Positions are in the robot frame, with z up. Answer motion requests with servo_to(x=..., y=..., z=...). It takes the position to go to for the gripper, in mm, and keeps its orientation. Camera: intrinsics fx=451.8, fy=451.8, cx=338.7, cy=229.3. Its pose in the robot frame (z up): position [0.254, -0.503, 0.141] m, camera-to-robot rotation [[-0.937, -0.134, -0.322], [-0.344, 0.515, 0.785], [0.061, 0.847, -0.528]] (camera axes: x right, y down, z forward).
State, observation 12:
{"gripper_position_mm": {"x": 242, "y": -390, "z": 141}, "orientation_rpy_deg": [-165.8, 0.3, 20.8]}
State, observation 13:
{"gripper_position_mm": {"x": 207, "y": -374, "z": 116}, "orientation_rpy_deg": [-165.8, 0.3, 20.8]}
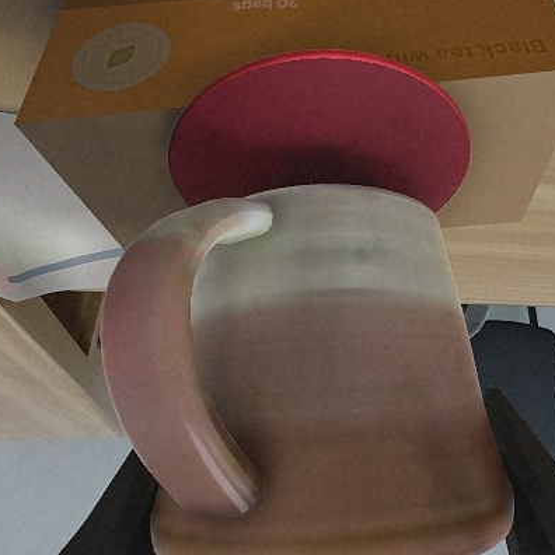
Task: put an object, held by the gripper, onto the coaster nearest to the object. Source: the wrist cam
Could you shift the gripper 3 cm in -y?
servo_to(x=207, y=-404, z=116)
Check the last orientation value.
[-165.8, 0.3, 20.8]
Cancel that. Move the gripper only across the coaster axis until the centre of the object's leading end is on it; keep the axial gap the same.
servo_to(x=211, y=-388, z=116)
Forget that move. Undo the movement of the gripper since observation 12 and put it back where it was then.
servo_to(x=242, y=-390, z=141)
